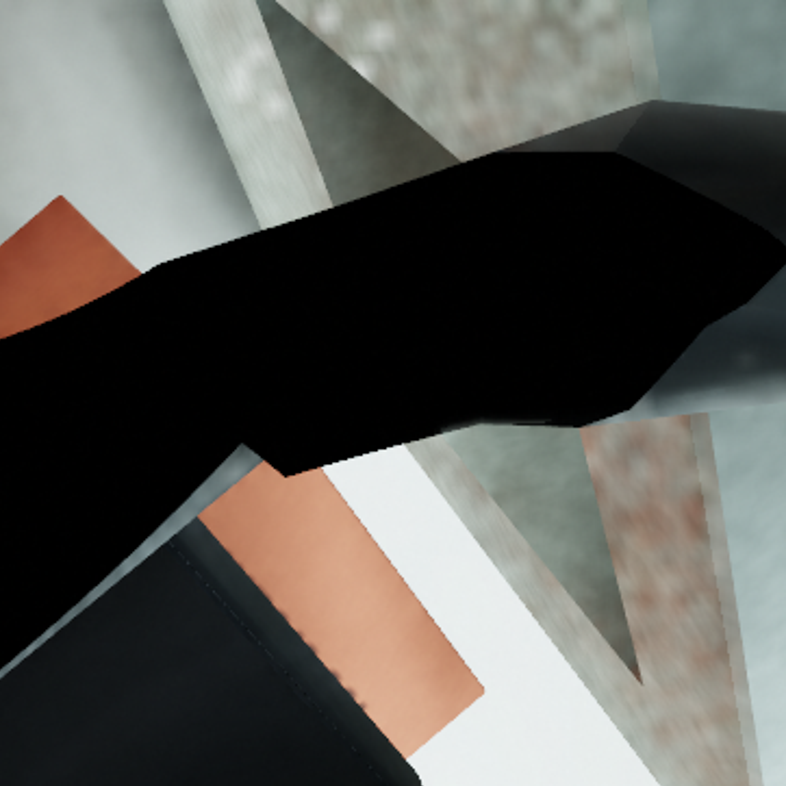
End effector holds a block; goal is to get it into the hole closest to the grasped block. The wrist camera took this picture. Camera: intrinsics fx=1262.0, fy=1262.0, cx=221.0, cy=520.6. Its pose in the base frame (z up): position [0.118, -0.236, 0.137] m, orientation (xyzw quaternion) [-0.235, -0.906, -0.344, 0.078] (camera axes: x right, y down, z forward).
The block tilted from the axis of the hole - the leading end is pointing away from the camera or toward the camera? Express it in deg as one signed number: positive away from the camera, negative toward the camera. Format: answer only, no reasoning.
0.8

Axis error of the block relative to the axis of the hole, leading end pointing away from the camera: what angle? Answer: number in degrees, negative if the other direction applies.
0.8

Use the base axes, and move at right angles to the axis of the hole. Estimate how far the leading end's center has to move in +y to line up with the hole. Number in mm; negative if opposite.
-16.2

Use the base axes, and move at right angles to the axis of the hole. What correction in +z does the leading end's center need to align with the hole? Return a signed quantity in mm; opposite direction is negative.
17.5

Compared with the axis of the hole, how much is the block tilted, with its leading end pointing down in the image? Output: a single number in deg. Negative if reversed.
-11.7

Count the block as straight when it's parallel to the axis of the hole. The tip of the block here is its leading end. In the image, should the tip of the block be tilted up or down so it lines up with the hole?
down

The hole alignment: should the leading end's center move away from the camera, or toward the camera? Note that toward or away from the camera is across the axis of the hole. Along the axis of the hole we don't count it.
toward

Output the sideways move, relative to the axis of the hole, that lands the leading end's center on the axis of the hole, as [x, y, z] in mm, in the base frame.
[0.0, -16.2, 17.5]

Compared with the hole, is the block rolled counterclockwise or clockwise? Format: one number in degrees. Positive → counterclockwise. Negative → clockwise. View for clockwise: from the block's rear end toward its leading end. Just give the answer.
-0.3

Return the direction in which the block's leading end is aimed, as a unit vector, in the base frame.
[-0.98, -0.15, -0.14]
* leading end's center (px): [272, 439]
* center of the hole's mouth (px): [442, 326]
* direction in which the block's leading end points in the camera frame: [0.76, -0.65, -0.01]
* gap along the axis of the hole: 16.4 mm
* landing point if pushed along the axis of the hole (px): [409, 364]
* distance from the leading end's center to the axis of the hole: 23.8 mm
